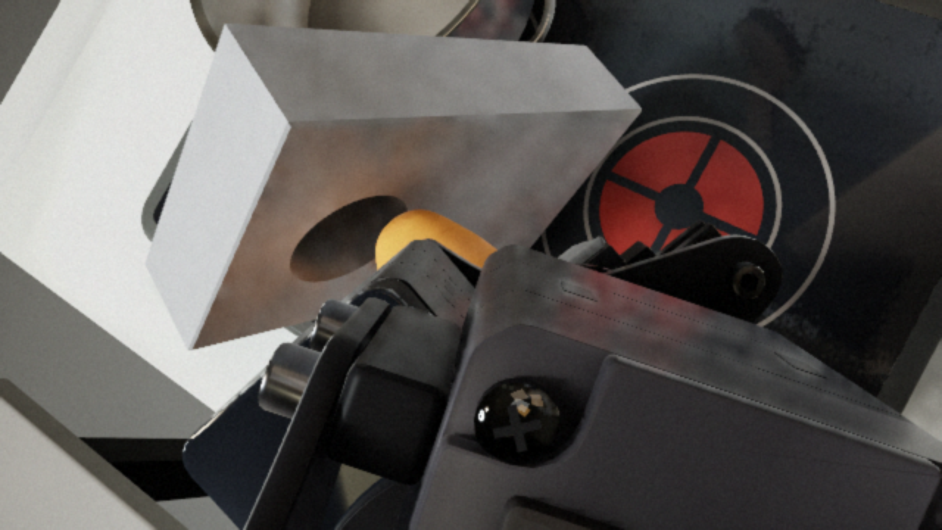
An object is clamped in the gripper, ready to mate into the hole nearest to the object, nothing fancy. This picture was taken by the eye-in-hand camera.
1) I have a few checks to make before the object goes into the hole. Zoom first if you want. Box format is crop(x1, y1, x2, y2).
crop(270, 50, 640, 420)
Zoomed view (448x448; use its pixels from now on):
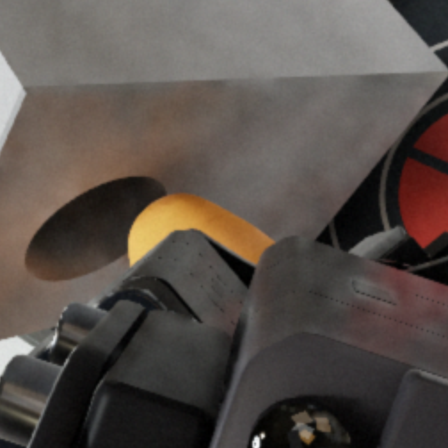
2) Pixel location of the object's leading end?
(151, 206)
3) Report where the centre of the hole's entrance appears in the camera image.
(98, 230)
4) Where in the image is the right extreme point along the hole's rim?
(164, 188)
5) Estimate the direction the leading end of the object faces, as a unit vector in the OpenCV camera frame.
[-0.60, -0.79, 0.16]
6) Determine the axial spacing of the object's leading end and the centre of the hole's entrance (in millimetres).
3 mm
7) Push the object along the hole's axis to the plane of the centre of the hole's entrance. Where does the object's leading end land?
(143, 195)
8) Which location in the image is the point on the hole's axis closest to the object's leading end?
(105, 242)
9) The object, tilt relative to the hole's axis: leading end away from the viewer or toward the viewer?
toward
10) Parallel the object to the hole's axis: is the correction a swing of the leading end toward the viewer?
no
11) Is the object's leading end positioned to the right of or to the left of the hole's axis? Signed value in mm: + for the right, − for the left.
11
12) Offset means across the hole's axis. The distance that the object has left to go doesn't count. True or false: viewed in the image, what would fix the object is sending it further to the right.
False
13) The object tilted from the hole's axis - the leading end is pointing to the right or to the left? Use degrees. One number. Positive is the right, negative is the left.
-3
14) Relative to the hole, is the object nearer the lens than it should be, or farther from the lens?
Nearer
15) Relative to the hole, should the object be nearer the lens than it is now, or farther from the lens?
Farther
